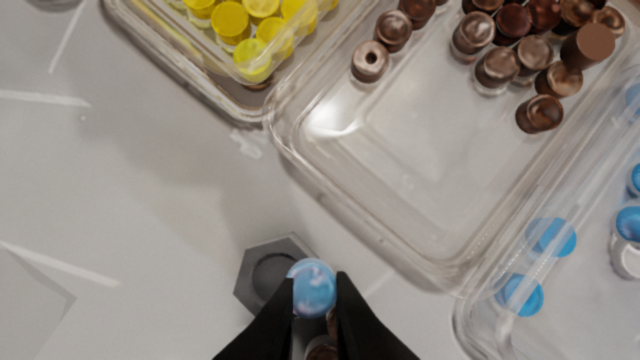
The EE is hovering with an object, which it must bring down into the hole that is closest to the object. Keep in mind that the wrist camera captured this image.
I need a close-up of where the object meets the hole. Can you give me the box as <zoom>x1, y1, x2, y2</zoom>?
<zoom>190, 140, 410, 360</zoom>
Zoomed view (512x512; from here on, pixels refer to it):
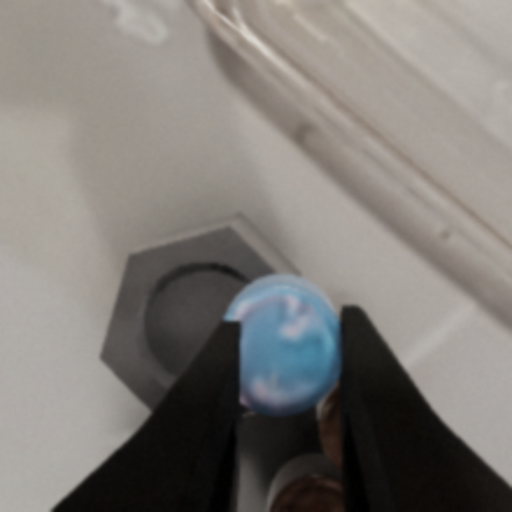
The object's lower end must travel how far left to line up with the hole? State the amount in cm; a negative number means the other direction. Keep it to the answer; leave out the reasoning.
+1.4
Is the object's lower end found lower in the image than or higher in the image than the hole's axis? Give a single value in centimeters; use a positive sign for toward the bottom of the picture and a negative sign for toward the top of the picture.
-0.1
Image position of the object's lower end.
[281, 331]
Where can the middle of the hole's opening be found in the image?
[202, 329]
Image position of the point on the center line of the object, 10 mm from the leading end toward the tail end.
[280, 347]
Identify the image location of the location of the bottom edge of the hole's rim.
[201, 398]
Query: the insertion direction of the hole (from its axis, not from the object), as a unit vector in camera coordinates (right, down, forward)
[-0.02, 0.09, 1.00]
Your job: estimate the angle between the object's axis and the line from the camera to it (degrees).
13 deg
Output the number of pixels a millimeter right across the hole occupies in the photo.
5.8
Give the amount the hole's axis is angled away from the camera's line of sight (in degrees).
15 deg
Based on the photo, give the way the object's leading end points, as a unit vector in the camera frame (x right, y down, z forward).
[-0.01, 0.10, 1.00]
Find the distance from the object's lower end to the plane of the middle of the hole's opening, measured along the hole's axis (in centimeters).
0.5 cm
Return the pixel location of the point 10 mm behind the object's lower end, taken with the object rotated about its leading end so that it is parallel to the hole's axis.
[281, 347]
